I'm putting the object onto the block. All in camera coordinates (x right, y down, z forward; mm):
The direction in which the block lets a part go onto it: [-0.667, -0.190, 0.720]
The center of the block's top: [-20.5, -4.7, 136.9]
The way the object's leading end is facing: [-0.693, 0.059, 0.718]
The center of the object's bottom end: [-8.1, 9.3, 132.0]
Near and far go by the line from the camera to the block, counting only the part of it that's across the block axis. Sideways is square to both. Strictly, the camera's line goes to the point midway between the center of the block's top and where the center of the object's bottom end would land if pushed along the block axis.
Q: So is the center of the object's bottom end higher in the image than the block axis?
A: No
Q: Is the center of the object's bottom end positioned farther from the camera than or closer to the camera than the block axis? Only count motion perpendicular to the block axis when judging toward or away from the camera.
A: Farther
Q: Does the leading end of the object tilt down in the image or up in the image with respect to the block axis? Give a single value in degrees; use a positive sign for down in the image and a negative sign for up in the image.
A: 14
